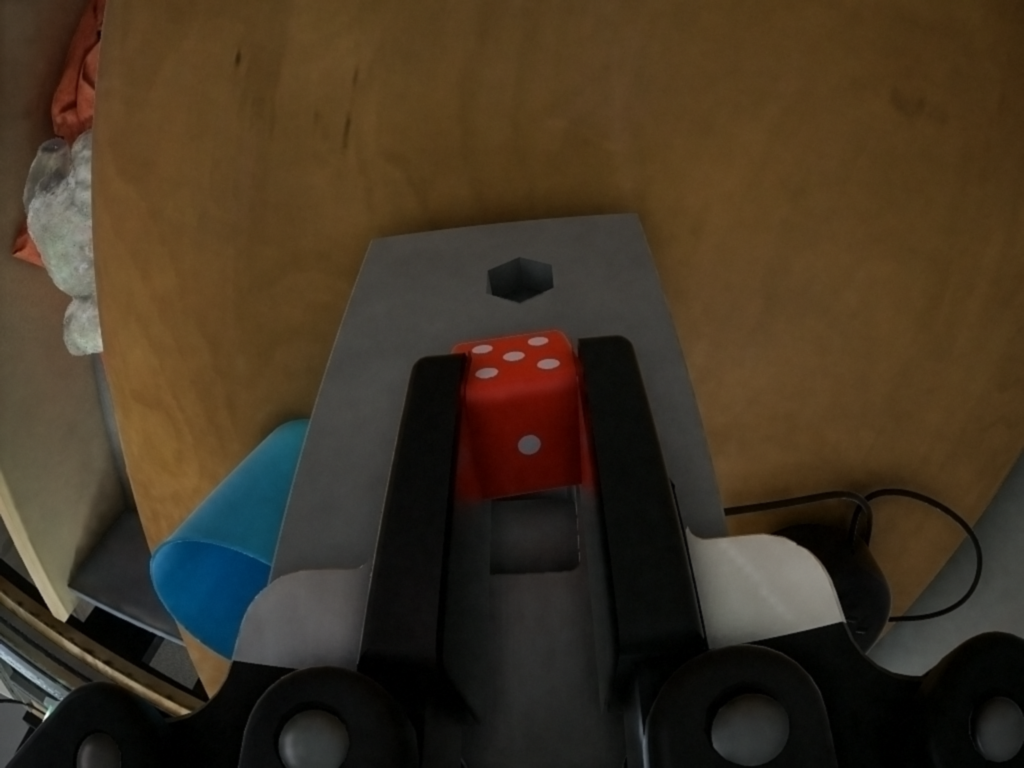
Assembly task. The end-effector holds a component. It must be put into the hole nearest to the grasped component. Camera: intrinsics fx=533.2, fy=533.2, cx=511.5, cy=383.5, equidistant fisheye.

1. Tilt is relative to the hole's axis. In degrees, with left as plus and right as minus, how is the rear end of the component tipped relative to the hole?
-3.7°
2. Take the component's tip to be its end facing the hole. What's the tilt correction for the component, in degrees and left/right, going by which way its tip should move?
3.7° right
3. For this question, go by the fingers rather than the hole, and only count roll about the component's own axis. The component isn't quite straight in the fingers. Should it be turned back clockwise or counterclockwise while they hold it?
It should be turned back clockwise, 8.3 degrees.
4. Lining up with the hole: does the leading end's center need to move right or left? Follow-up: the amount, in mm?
left, 2.4 mm
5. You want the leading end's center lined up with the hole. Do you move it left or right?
left
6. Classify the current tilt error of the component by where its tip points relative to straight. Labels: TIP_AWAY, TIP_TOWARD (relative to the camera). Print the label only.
TIP_TOWARD
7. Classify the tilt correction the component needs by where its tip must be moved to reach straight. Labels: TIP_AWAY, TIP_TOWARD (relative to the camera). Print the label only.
TIP_AWAY
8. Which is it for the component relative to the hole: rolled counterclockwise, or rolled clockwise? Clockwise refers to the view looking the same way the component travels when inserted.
counterclockwise
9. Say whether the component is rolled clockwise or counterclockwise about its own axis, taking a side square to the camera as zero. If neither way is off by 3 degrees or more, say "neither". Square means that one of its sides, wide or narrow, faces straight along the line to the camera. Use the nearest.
counterclockwise
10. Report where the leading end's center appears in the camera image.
[525, 462]
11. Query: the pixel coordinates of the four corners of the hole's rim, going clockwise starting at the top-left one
[467, 476], [574, 469], [580, 570], [461, 575]
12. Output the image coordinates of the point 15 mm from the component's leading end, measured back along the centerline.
[514, 358]
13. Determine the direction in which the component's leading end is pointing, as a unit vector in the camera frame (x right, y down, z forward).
[0.10, 0.89, 0.45]
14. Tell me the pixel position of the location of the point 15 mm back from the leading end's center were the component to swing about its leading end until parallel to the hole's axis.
[512, 387]
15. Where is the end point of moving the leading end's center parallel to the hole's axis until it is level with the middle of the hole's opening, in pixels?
[535, 518]
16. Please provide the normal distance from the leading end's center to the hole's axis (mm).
2.4 mm
